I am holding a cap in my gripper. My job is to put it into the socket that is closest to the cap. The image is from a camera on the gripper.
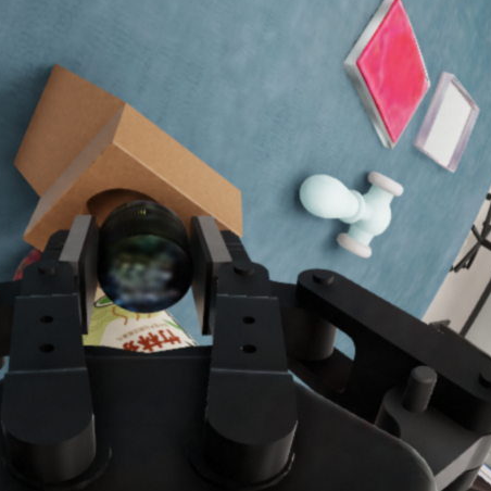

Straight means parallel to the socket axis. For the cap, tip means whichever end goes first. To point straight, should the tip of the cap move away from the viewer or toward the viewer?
toward
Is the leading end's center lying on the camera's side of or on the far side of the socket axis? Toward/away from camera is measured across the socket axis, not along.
Camera's side
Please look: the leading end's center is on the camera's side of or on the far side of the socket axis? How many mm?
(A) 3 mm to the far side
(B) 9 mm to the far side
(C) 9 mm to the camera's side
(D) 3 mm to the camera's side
D
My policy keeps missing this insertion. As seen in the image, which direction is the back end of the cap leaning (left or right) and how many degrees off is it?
Right, 7 degrees
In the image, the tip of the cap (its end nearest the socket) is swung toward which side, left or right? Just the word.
left
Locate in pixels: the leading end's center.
(143, 239)
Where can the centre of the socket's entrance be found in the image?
(126, 228)
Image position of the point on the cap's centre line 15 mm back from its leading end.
(144, 266)
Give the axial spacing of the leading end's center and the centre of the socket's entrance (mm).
7 mm
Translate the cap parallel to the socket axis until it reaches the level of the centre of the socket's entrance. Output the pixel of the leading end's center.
(146, 225)
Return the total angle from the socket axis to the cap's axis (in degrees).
14°
